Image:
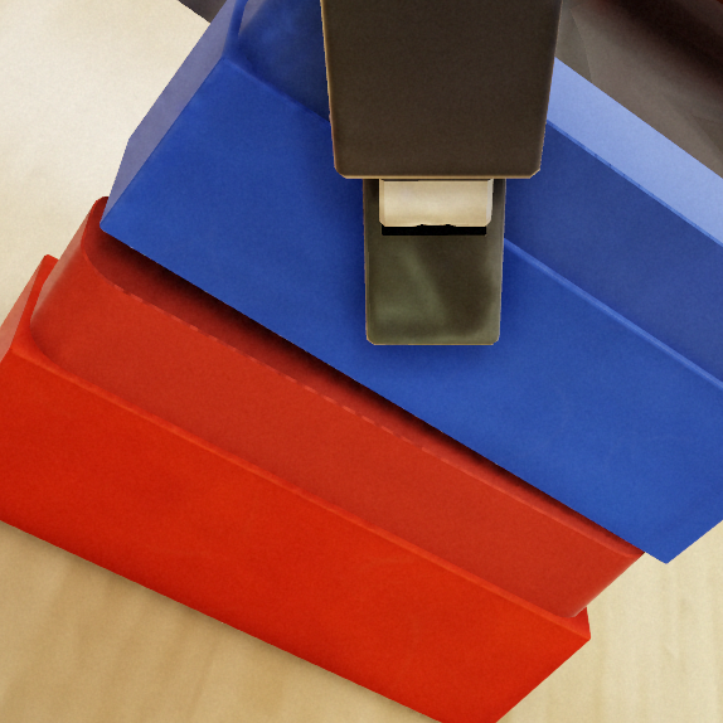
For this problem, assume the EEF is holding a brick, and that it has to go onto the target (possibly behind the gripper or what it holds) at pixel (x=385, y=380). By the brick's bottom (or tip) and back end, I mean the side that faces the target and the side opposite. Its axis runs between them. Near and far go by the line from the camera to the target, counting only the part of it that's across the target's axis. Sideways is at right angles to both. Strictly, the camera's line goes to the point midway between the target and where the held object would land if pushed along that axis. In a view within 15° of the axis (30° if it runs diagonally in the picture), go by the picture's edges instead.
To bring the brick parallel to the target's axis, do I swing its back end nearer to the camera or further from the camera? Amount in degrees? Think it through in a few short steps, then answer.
Bottom at (406,358)
50 mm back along its center line: (587,171)
If it were straight, that would be at (575,160)
The difference has a component of 0.3 px nearer to the camera
At about 1.95 px/mm, that's 0.3 / 1.95 = 0.2 mm
Its back end leans asin(0.2 / 50) = 0° that way
Answer: 0°

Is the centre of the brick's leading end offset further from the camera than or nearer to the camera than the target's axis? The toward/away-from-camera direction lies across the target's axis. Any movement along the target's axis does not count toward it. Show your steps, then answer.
Bottom at (406,358), target at (385,380)
Gap along the axis ≈ 3.7 mm
Pushed straight on, it lands at (395,371)
Its miss has a component of 13.4 px further from the camera
Scale that way ≈ 2.69 px/mm
Offset = 13.4 / 2.69 = 5.0 mm
Answer: further

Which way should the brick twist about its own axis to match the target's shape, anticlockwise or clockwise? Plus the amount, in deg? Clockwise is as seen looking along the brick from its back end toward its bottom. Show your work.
Across its bottom, its midline runs from (114,180) to (657,510)
Matched to the target, that would run from (114,180) to (657,509)
So it's rolled about 0°
Answer: 0°

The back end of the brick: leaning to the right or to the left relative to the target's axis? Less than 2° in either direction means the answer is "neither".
right

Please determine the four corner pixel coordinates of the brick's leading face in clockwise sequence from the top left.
(129,136), (647,458), (668,566), (97,228)

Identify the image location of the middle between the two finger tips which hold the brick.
(430,264)

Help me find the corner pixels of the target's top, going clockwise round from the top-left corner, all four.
(101,177), (634,472), (654,572), (71,264)

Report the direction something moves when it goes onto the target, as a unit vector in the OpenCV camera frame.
[-0.54, 0.66, 0.51]

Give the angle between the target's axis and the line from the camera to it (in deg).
60°

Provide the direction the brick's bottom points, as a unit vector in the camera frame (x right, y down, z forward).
[-0.58, 0.63, 0.52]
